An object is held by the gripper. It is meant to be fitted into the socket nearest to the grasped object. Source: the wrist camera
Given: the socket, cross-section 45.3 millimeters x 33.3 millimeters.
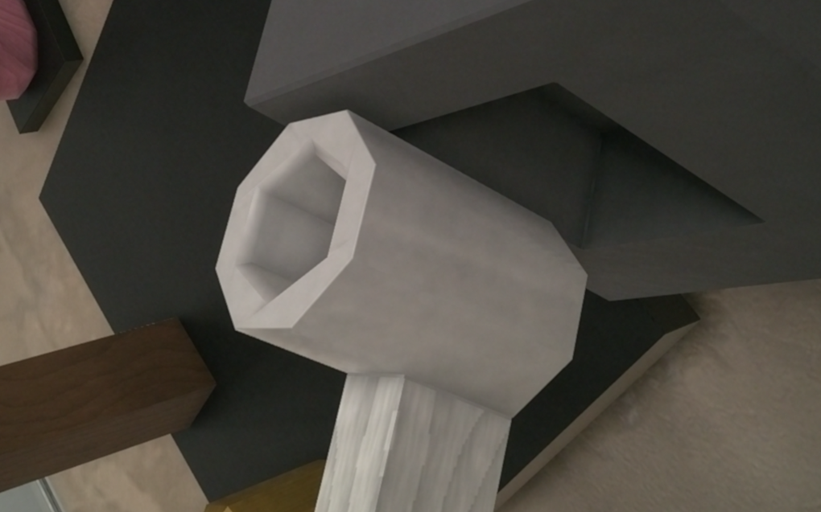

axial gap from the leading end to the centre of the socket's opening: 3.2 mm
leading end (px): (425, 174)
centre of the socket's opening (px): (570, 178)
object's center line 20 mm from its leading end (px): (395, 306)
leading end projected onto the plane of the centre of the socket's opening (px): (430, 154)
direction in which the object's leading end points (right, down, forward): [0.24, -0.93, 0.27]
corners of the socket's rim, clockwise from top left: (377, 134), (555, 81), (766, 222), (582, 250)

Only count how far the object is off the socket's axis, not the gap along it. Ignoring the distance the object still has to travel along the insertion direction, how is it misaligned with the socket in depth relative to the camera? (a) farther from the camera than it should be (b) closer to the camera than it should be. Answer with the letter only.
a

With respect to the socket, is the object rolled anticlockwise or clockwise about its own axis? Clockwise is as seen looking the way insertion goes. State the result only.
clockwise

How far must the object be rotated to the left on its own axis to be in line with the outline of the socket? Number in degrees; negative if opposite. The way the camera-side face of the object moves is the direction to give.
2

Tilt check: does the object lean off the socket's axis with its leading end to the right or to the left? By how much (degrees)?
1 degree right
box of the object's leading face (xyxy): [282, 107, 560, 229]

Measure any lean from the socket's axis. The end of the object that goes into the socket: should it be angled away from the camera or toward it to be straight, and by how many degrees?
Away from the camera, 3°

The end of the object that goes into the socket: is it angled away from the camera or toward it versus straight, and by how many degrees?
Toward the camera, 3°
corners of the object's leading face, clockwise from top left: (282, 123), (353, 107), (560, 222), (484, 229)
